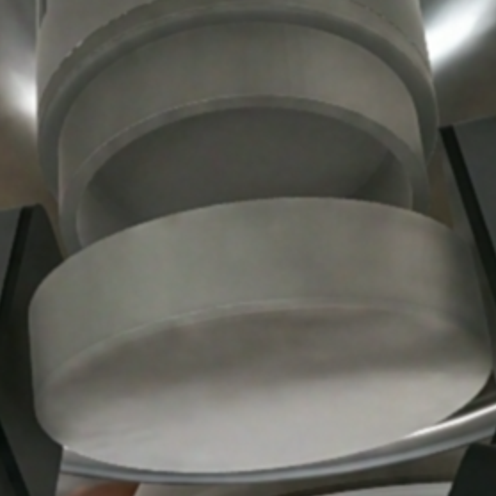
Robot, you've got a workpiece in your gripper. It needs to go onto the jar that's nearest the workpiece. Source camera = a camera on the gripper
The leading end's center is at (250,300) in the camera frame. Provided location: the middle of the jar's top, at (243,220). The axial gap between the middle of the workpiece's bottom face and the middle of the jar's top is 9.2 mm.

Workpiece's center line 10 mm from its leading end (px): (260,381)
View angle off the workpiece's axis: 66°
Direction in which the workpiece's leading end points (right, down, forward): [-0.07, -0.91, 0.41]
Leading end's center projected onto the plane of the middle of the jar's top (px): (244,236)
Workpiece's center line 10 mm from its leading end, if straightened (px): (257,373)
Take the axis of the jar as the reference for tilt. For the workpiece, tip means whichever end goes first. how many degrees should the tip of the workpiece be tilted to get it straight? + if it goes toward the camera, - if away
-12°
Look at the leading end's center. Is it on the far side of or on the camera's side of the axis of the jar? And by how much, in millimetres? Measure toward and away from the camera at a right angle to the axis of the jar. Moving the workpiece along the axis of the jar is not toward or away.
3.0 mm to the far side
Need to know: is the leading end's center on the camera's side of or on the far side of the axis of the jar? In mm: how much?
3.0 mm to the far side
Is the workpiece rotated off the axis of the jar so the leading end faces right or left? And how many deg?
2° left
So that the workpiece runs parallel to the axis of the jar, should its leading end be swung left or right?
Right
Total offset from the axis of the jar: 3.0 mm
